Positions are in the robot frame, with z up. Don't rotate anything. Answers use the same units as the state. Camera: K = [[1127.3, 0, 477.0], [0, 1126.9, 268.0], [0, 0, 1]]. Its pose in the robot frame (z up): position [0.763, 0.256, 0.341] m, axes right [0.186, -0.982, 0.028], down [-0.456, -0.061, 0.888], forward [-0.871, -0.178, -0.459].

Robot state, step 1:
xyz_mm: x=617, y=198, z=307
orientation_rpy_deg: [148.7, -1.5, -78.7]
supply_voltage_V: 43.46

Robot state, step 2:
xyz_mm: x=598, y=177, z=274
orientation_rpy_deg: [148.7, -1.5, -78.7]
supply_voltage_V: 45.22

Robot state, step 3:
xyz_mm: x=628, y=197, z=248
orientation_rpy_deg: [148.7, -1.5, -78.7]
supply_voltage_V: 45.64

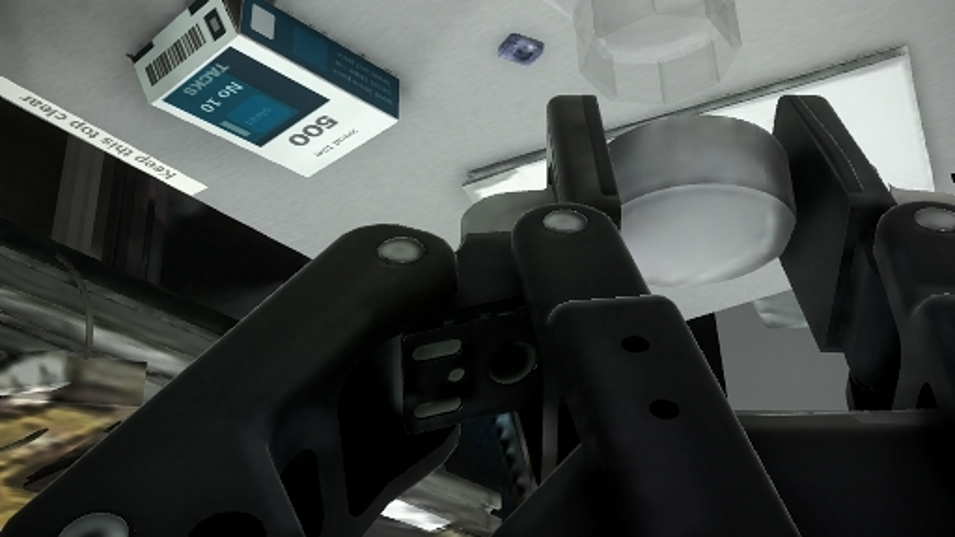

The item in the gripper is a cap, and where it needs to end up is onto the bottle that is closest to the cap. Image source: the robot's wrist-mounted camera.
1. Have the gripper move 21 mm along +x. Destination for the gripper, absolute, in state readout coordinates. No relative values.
x=649, y=197, z=248
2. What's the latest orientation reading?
[148.7, -1.5, -78.7]
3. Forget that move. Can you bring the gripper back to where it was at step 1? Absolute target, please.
x=617, y=198, z=307
